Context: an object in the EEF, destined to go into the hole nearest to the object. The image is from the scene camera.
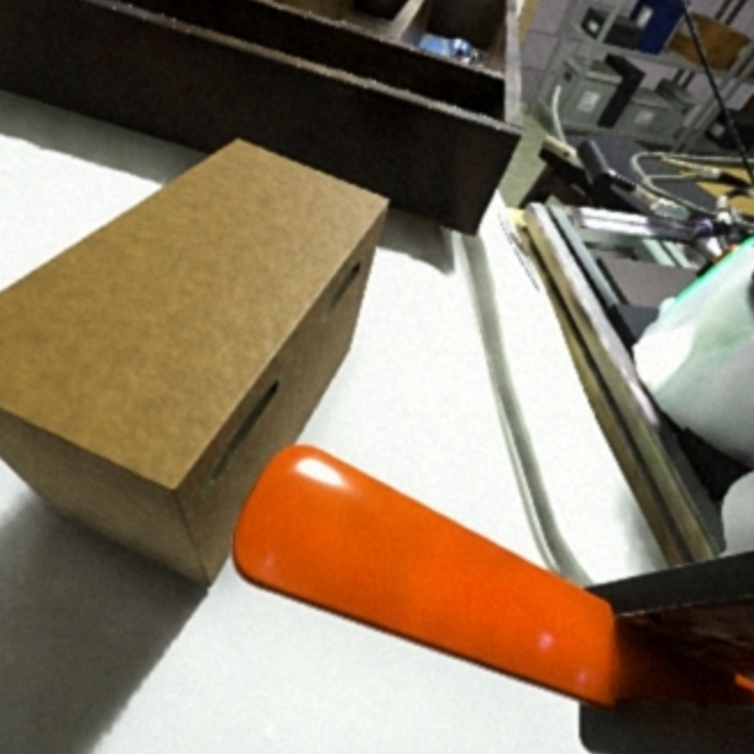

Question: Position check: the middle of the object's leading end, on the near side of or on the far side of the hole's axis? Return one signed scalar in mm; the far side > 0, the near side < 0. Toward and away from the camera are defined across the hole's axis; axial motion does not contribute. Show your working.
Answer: Leading end at [249, 491], hole at [247, 426]
Gap along the axis ≈ 8.2 mm
Pushed straight in, it lands at [201, 468]
Its miss has a component of 20.1 px to the near side
Scale that way ≈ 1.81 px/mm
Offset = 20.1 / 1.81 = 11.1 mm
=> -11.1
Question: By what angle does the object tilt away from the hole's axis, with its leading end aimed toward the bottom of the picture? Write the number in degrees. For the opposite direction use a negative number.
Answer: 0
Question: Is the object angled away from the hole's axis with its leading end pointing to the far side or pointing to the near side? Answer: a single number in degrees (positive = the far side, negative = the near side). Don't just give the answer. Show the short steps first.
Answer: Leading end at [249, 491]
50 mm back along its center line: [540, 627]
If it were straight, that would be at [564, 639]
The difference has a component of 24.1 px to the far side
At about 3.67 px/mm, that's 24.1 / 3.67 = 6.6 mm
Its rear end leans asin(6.6 / 50) = 8° that way, so its leading end points to the near side
=> -8
